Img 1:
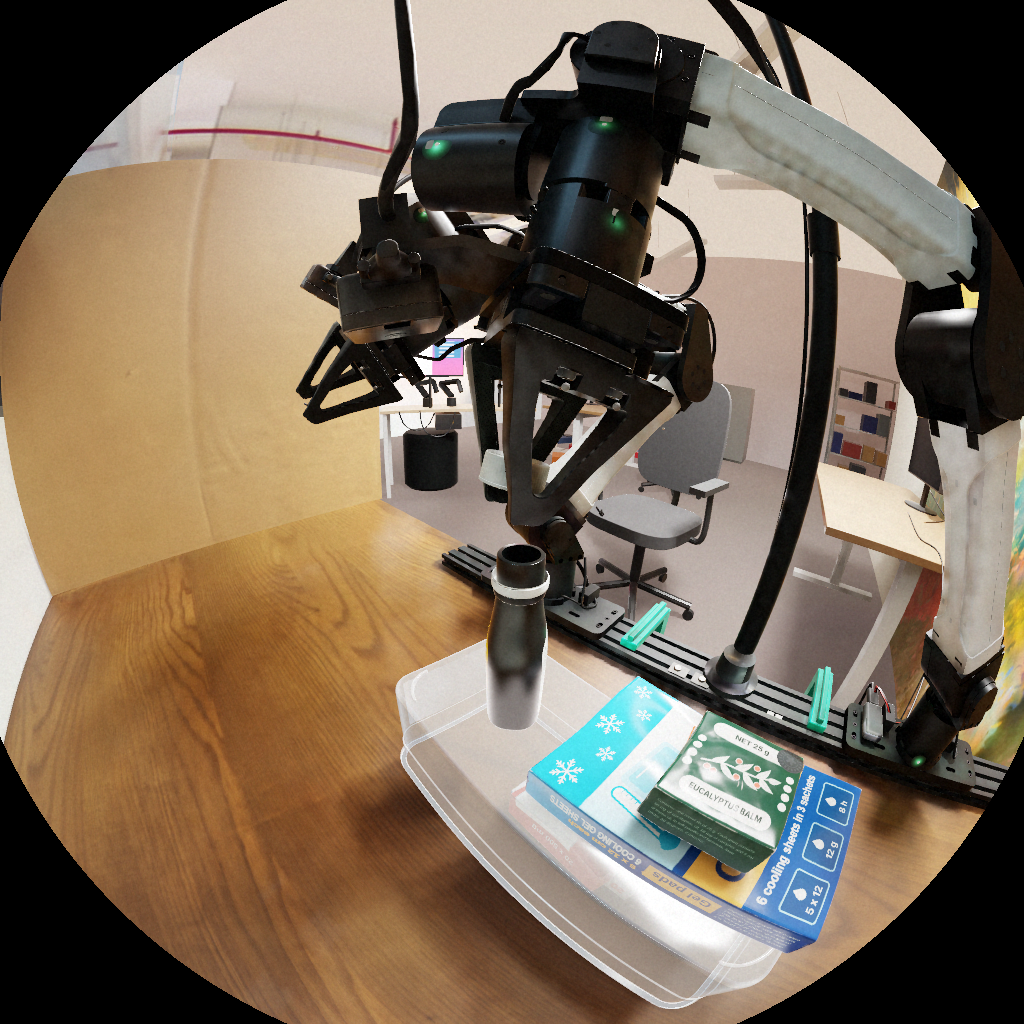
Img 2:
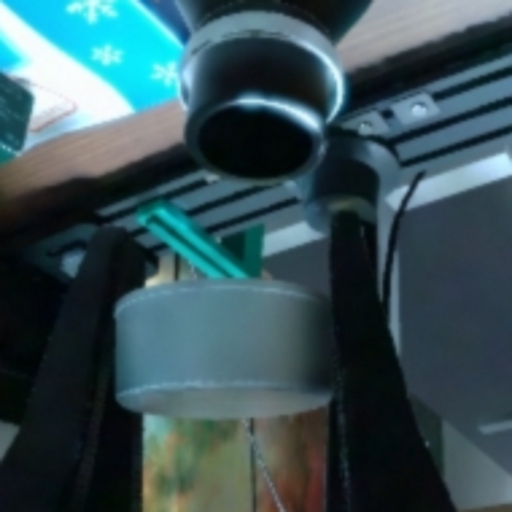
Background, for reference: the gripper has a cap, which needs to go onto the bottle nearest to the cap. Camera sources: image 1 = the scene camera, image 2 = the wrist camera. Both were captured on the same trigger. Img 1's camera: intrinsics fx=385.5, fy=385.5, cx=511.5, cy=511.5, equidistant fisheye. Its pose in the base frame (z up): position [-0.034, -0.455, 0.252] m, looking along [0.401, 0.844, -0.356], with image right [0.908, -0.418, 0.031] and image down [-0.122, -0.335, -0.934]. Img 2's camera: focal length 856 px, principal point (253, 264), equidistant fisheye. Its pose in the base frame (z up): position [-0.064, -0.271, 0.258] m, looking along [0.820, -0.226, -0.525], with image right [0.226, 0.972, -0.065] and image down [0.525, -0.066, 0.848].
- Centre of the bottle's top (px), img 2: (255, 144)
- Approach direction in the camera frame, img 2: [0.06, -0.85, 0.53]
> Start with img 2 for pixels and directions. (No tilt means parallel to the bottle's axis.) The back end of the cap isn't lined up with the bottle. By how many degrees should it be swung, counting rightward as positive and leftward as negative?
-6°
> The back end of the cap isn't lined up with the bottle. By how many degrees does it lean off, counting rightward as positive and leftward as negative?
+6°
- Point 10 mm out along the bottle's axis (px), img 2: (251, 190)
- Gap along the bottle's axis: 36.1 mm
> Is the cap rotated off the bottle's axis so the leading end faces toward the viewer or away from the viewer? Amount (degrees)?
Toward, 13°
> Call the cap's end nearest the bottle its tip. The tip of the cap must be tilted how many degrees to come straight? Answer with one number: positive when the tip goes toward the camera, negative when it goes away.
-13°
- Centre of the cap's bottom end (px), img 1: (511, 486)
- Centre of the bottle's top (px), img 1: (521, 553)
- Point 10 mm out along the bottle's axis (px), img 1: (522, 535)
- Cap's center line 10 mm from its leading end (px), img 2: (224, 378)
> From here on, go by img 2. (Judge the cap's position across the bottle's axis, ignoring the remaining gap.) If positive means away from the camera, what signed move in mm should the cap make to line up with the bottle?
+6.7 mm
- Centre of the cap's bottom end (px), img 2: (223, 308)
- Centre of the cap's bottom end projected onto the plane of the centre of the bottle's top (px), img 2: (241, 116)
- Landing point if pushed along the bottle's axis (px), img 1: (508, 556)
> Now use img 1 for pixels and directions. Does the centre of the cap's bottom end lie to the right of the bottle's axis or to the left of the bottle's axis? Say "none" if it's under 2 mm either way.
Left
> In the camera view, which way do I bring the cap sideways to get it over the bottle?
To the right
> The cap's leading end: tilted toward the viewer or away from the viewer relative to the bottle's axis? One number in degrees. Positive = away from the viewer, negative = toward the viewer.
-8
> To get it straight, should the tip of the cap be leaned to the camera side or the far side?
Lean it 8° to the far side.
